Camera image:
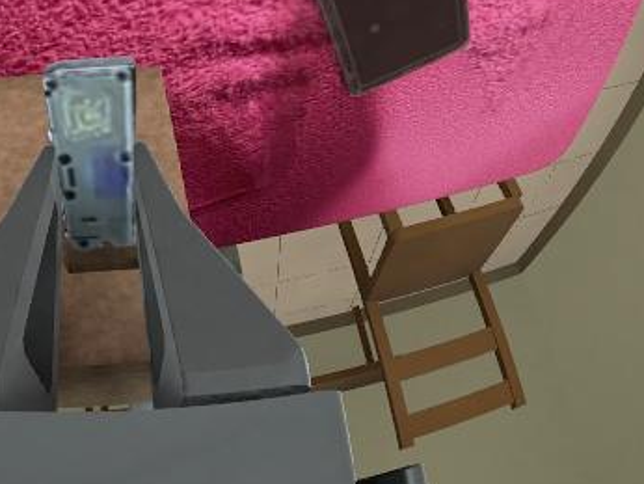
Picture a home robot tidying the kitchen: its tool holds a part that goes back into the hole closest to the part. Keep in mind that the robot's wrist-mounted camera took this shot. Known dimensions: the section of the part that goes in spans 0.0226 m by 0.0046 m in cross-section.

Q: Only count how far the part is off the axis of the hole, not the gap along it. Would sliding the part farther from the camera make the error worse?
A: Yes
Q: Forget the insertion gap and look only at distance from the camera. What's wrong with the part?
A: Too far from the camera.
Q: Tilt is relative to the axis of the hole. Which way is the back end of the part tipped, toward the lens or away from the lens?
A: Away from the lens
